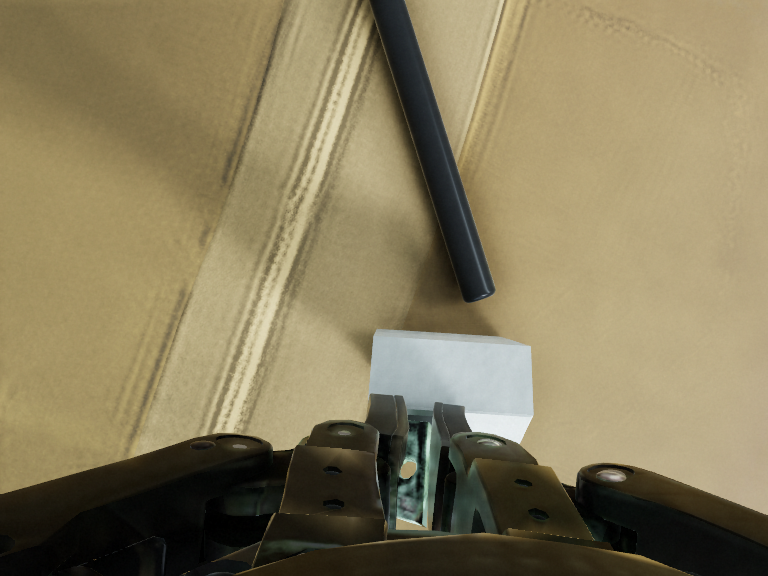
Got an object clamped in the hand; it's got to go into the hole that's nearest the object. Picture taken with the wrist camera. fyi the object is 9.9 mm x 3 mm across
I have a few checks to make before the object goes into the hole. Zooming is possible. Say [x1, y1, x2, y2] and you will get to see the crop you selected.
[340, 370, 510, 540]
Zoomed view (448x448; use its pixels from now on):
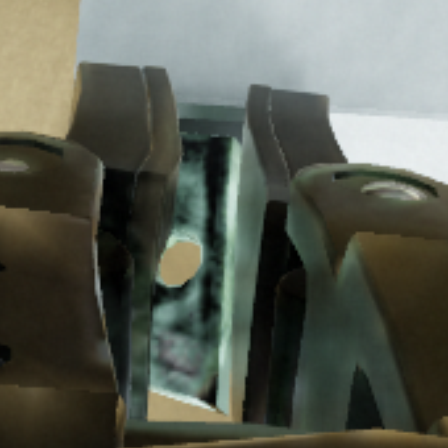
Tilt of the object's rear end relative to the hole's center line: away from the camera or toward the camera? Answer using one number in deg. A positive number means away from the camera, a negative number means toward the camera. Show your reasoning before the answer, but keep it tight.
If it were straight, the object would be seen about 68° from end-on
It's seen about 70° from end-on
Its rear end leans 70 - 68 = 2° away from the camera, so its leading end points toward the camera
Final answer: 2
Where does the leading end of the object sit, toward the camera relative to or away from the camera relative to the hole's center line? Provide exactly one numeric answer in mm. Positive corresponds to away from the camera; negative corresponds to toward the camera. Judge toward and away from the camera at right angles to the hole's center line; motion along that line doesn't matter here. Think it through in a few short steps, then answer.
Leading end at [187, 130], hole at [184, 130]
Gap along the axis ≈ 1.0 mm
Pushed straight in, it lands at [188, 119]
Its miss has a component of 10.8 px toward the camera
Scale that way ≈ 4.01 px/mm
Offset = 10.8 / 4.01 = 2.7 mm
Final answer: -2.7
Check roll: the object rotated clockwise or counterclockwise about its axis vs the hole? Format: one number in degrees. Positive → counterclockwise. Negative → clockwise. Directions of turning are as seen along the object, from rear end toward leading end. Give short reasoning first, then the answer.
Across its leading end, its midline runs from [137, 132] to [238, 127]
Matched to the hole, that would run from [134, 126] to [240, 133]
So it's rolled about 20° counterclockwise
Final answer: 20
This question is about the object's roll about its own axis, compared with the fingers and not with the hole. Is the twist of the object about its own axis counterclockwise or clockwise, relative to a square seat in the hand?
counterclockwise
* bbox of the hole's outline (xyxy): [115, 113, 256, 146]
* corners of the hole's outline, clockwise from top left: [116, 113], [256, 122], [251, 146], [115, 137]
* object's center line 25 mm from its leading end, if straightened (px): [173, 403]
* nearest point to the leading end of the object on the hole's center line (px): [184, 140]
